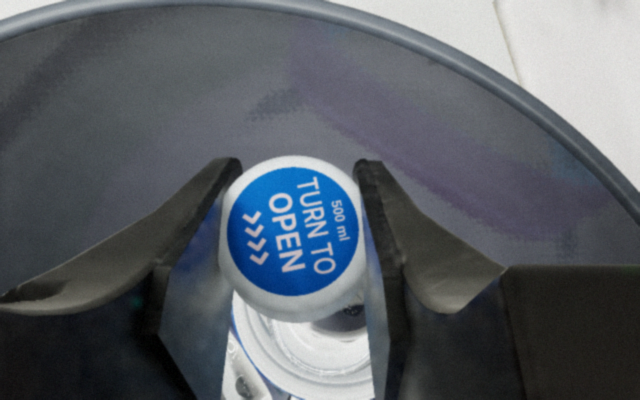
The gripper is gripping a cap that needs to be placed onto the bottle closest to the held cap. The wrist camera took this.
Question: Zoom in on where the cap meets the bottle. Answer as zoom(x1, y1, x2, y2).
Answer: zoom(60, 20, 440, 400)
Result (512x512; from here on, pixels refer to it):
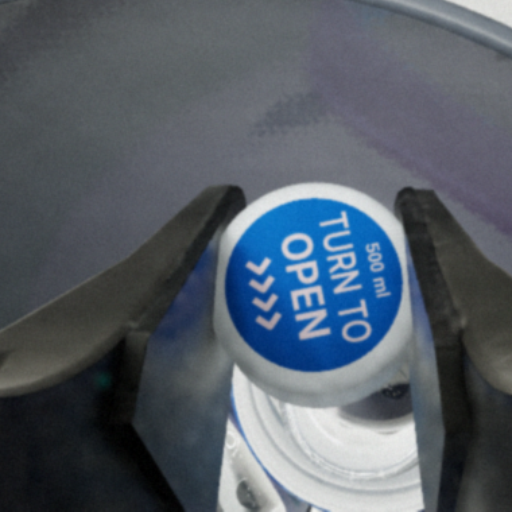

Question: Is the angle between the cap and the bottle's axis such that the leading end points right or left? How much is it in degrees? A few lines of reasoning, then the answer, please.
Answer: Leading end at (320, 306)
10 mm back along its center line: (316, 292)
If it were straight, that would be at (314, 306)
The difference has a component of 1.7 px right
At about 6.94 px/mm, that's 1.7 / 6.94 = 0.2 mm
Its tail end leans asin(0.2 / 10) = 1° that way, so its leading end points left
=> 1° left

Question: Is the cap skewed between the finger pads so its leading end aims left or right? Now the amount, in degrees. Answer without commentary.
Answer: 0°

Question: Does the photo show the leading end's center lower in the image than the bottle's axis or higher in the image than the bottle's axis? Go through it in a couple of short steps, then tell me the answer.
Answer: Leading end at (320, 306), bottle at (361, 401)
Gap along the axis ≈ 7.0 mm
Pushed straight on, it lands at (324, 306)
Its miss has a component of 94.5 px up in the image
Scale that way ≈ 6.23 px/mm
Offset = 94.5 / 6.23 = 15.2 mm
=> Higher

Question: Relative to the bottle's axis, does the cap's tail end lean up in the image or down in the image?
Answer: Up

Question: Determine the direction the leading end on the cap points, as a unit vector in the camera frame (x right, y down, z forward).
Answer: [0.03, 0.27, 0.96]
